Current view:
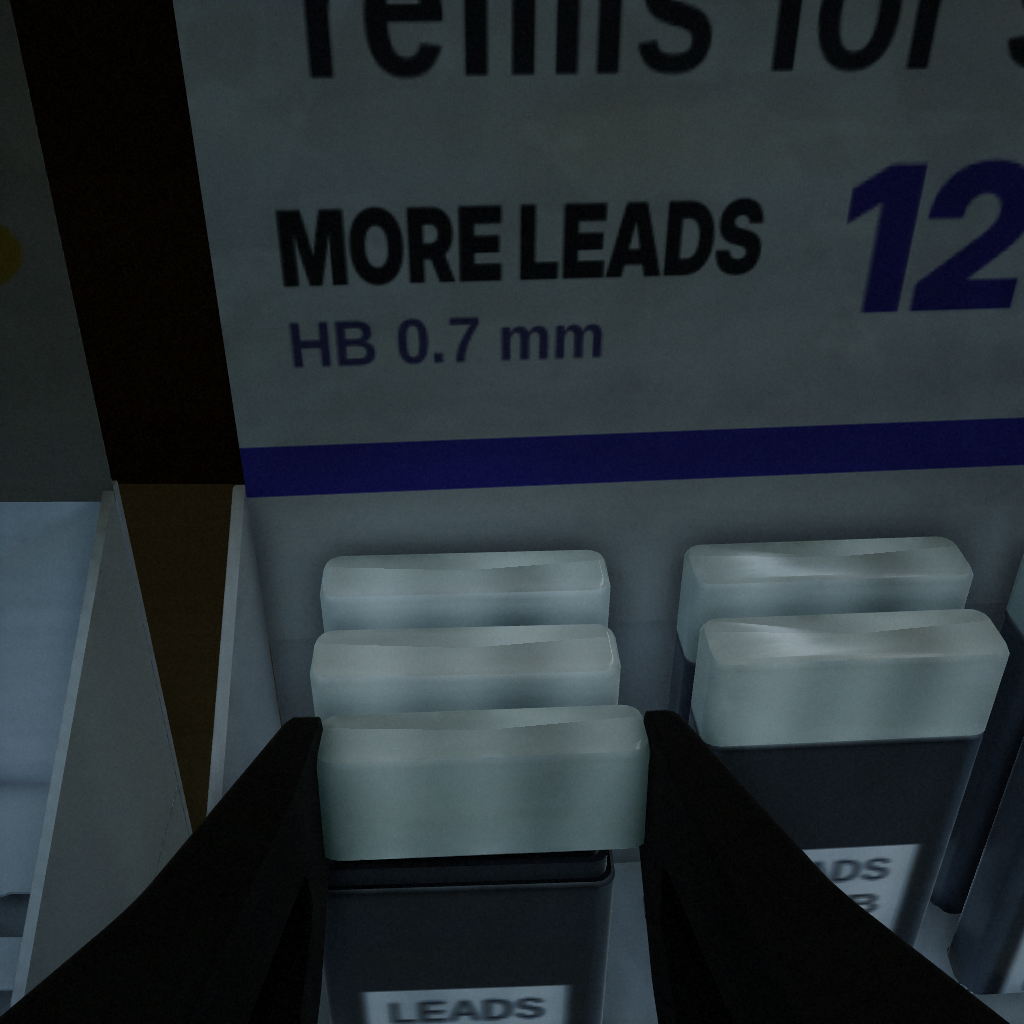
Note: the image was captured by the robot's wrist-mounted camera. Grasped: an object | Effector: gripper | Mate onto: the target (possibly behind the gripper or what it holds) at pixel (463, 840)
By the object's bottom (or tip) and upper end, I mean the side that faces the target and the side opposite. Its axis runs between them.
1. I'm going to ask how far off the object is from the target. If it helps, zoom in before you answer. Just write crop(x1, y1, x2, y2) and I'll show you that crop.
crop(130, 394, 760, 1024)
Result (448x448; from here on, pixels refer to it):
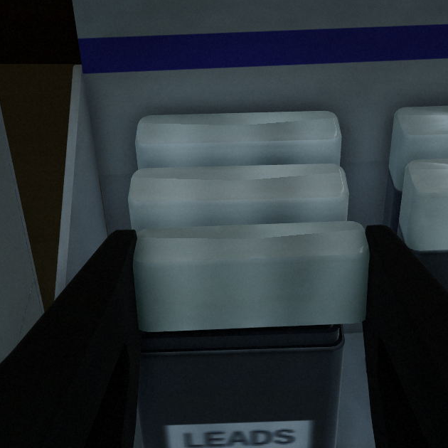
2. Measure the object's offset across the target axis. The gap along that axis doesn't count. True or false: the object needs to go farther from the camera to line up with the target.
True
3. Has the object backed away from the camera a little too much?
No
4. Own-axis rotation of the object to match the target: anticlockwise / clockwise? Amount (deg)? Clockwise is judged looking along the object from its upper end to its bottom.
0°
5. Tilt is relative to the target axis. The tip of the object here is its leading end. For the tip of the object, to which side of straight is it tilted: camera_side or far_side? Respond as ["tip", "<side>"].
["tip", "camera_side"]
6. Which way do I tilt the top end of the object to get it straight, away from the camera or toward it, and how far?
Toward the camera, 8 degrees
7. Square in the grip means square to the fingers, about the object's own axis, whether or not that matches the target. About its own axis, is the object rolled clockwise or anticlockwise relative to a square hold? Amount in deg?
1° anticlockwise
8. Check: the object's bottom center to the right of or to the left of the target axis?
right
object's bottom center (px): (252, 309)
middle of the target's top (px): (236, 317)
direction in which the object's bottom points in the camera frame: [0.01, 0.91, 0.42]
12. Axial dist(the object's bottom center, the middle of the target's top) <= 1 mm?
no
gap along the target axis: 5.6 mm
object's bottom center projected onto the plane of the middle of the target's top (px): (252, 335)
